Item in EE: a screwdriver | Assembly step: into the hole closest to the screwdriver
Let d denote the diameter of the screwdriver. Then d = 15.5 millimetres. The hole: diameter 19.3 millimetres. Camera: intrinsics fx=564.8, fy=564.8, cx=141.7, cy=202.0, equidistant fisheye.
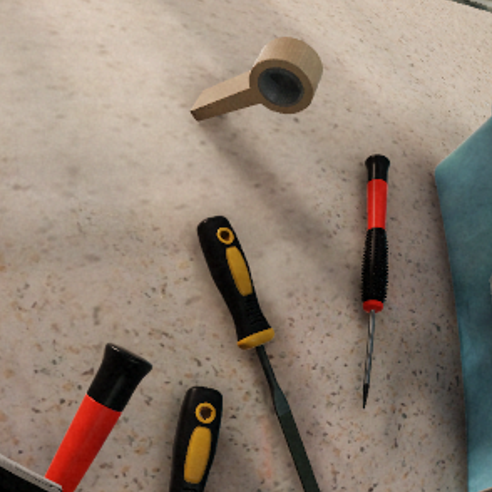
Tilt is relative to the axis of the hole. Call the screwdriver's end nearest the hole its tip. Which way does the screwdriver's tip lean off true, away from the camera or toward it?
Toward
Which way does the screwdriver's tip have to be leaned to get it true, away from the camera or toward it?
Away
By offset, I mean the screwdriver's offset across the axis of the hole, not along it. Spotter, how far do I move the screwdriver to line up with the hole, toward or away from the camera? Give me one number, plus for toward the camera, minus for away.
-11.4 mm
